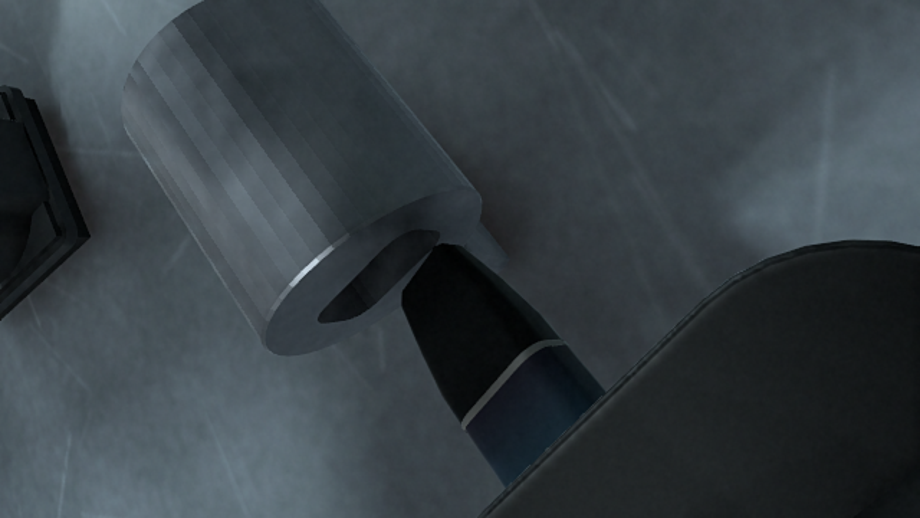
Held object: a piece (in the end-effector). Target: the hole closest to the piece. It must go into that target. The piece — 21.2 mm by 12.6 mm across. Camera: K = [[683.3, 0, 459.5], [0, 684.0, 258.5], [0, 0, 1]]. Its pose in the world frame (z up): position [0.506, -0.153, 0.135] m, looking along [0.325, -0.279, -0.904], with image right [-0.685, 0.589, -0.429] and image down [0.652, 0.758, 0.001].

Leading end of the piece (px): (426, 270)
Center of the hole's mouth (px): (380, 277)
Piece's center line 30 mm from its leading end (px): (524, 399)
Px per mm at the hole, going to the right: 5.7
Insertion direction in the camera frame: [-0.59, -0.76, 0.28]
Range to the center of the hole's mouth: 12.1 cm
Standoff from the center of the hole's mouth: 2.7 mm
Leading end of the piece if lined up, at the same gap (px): (388, 289)
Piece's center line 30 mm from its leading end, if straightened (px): (528, 405)
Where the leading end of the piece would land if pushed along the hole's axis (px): (417, 258)

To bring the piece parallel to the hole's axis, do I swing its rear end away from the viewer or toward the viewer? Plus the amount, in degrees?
Away, 12.9 degrees

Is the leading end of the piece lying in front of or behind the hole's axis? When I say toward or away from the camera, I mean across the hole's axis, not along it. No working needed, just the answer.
Behind

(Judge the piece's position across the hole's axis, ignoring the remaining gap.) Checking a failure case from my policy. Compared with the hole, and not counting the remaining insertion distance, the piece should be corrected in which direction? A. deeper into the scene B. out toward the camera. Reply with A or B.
B

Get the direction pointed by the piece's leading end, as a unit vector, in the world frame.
[0.09, -0.97, -0.20]

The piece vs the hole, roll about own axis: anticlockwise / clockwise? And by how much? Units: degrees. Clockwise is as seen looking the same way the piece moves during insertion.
Anticlockwise, 7.3 degrees

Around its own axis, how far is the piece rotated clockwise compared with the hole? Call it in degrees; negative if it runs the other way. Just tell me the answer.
-7.3

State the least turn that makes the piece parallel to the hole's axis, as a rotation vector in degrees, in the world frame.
[-12, 0, -5]

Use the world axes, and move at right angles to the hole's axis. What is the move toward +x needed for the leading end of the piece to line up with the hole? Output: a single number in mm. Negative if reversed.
5.1

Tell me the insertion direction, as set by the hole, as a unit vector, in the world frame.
[0.00, -1.00, 0.00]

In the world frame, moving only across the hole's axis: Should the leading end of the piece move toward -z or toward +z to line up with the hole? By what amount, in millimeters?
+z, 6.5 mm

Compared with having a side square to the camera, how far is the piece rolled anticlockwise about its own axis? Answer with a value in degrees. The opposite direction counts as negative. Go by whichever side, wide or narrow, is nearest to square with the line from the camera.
29.7
